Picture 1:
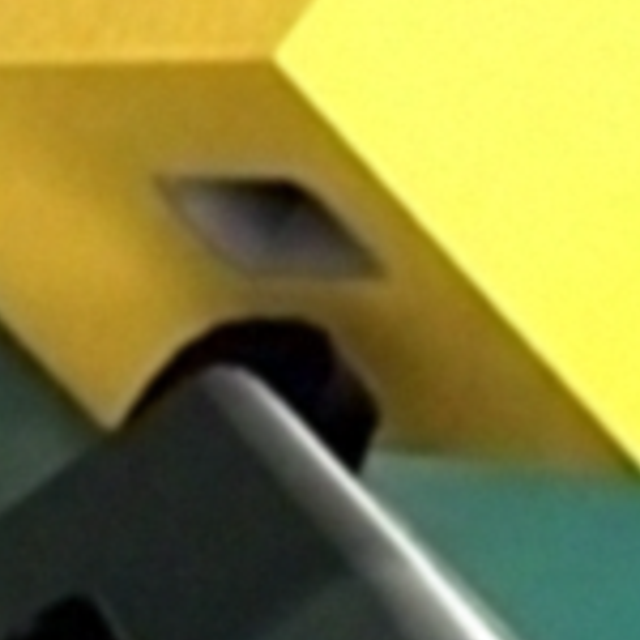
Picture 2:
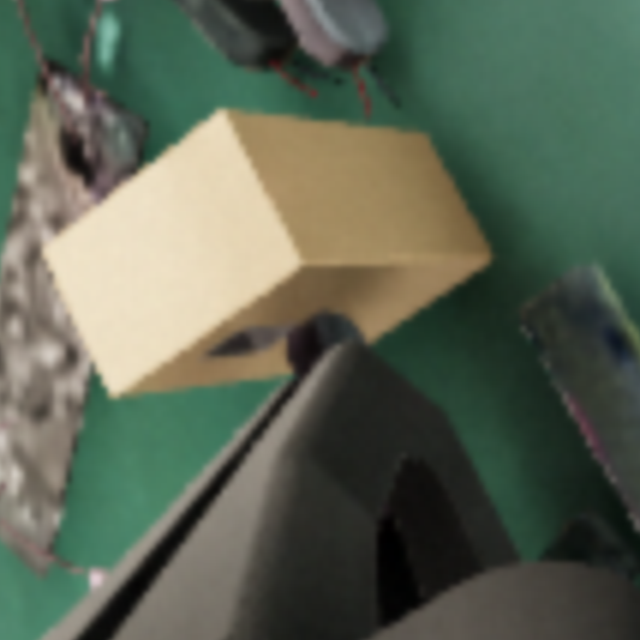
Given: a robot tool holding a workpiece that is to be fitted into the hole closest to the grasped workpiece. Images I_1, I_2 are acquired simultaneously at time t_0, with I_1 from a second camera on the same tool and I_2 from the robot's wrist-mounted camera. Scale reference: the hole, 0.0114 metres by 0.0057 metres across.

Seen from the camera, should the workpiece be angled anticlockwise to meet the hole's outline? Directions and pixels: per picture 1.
Yes

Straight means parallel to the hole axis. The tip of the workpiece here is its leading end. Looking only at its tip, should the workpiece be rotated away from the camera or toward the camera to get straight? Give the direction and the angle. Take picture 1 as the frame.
Toward the camera, 2°

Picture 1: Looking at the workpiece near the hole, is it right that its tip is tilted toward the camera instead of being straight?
No

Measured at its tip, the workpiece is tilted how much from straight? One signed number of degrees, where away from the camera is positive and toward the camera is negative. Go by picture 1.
+2°

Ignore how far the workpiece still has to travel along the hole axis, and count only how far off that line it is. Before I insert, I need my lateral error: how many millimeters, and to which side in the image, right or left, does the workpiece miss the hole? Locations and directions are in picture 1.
4.2 mm, right

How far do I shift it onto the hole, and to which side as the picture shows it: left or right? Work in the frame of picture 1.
4.2 mm to the left

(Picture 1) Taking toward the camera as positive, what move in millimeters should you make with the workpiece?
4.8 mm

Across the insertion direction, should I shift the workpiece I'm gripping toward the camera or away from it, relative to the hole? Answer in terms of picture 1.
I should shift it toward the camera.

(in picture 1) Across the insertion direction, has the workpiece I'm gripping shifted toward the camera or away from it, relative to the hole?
It has shifted away from the camera.

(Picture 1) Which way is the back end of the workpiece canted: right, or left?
It's canted right.

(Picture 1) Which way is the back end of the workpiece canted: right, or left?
It's canted right.

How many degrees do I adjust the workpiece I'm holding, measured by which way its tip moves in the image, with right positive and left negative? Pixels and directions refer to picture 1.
3°
